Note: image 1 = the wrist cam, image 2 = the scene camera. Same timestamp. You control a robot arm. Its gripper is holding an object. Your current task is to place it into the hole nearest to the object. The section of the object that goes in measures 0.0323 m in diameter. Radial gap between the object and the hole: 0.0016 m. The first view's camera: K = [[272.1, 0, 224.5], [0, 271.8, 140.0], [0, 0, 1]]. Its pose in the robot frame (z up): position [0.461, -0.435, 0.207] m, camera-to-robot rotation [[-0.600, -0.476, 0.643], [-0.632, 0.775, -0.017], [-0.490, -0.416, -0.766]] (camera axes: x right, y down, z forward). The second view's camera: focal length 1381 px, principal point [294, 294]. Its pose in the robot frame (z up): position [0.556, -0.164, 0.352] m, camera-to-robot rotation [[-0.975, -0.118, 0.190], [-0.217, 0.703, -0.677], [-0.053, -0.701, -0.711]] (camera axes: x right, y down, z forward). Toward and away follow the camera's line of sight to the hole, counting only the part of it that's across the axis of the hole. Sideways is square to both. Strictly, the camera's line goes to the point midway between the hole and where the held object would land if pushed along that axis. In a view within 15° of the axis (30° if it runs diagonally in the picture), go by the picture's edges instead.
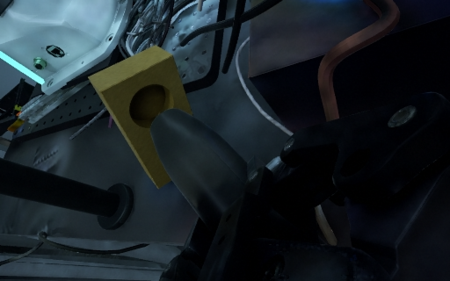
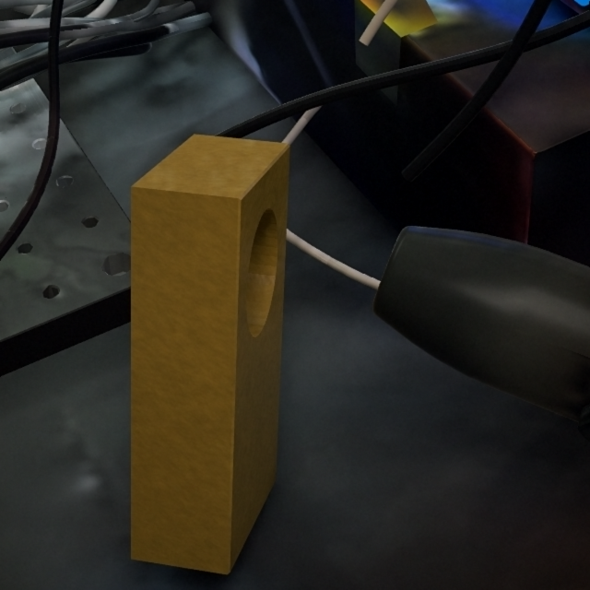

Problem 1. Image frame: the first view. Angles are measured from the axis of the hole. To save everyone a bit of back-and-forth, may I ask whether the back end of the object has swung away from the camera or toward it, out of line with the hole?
Away
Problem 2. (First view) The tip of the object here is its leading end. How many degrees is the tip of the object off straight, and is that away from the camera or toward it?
15°, toward the camera
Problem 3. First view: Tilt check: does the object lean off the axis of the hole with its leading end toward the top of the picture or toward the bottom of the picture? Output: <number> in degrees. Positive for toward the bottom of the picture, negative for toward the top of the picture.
-5
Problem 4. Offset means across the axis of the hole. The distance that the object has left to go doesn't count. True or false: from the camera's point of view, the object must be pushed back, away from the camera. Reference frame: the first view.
True
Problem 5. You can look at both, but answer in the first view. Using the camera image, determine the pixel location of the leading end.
[166, 122]
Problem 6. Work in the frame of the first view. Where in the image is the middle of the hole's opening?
[152, 106]
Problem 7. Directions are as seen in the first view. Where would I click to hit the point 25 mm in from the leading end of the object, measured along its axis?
[188, 147]
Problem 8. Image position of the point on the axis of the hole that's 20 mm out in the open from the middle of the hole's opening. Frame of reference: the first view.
[164, 118]
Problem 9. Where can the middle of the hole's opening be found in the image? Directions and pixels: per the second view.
[262, 272]
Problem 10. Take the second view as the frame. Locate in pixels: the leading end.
[386, 268]
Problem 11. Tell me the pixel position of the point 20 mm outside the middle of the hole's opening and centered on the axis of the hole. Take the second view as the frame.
[333, 281]
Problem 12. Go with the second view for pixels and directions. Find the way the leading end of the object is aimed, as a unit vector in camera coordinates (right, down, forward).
[-0.93, -0.36, 0.09]
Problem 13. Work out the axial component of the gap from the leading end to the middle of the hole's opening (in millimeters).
35
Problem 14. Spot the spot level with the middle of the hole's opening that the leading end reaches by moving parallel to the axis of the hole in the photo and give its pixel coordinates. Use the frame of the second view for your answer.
[260, 253]
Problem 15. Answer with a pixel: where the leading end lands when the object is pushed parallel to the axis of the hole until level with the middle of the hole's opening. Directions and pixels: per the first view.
[144, 102]
